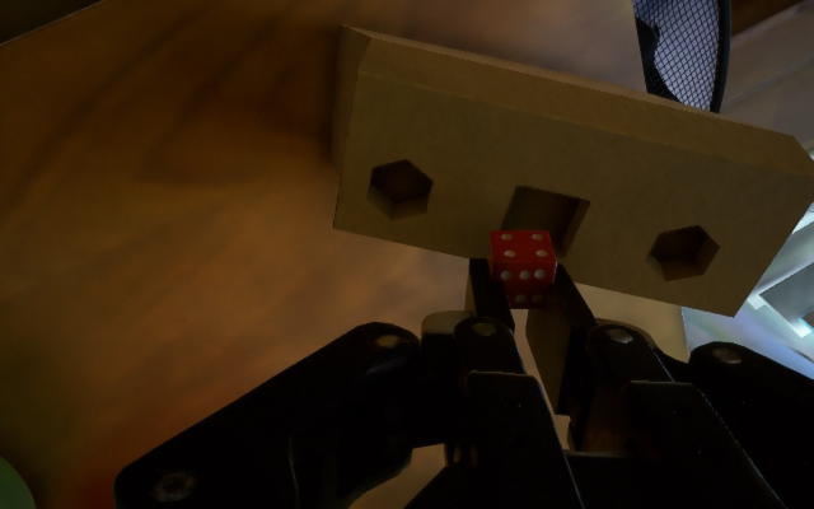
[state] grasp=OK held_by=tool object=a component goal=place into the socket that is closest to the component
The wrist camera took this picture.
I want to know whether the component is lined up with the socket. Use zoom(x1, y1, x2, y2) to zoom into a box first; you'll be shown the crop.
zoom(360, 120, 650, 410)
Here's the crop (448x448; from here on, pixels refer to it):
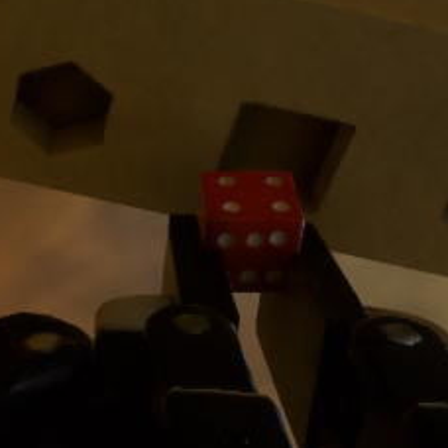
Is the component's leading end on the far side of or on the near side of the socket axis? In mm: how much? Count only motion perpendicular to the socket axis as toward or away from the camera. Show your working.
Leading end at (240, 206), socket at (280, 159)
Gap along the axis ≈ 14.9 mm
Pushed straight in, it lands at (238, 156)
Its miss has a component of 6.7 px to the near side
Scale that way ≈ 4.74 px/mm
Offset = 6.7 / 4.74 = 1.4 mm
Answer: 1.4 mm to the near side
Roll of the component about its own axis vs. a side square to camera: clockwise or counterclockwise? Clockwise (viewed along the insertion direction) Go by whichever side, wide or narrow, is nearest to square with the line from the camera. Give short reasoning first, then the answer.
Across its leading end, its midline runs from (195, 206) to (286, 206)
Square to the camera, that would run from (196, 217) to (285, 195)
So it's rolled about 17° clockwise
Answer: Clockwise
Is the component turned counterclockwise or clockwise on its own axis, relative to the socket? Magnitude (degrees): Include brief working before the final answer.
Across its leading end, its midline runs from (195, 206) to (286, 206)
Matched to the socket, that would run from (197, 198) to (284, 213)
So it's rolled about 12° counterclockwise
Answer: 12° counterclockwise
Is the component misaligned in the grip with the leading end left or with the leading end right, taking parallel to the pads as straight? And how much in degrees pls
1° left
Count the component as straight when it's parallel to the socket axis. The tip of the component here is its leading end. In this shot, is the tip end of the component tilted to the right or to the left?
It's tilted to the left.
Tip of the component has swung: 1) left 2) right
1
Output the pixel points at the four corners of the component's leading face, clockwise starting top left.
(198, 169), (290, 168), (281, 241), (193, 242)
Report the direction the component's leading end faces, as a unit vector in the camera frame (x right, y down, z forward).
[0.00, -0.54, 0.84]
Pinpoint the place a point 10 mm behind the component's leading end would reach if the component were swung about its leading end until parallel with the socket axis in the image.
(242, 243)
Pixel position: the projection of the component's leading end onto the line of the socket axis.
(286, 209)
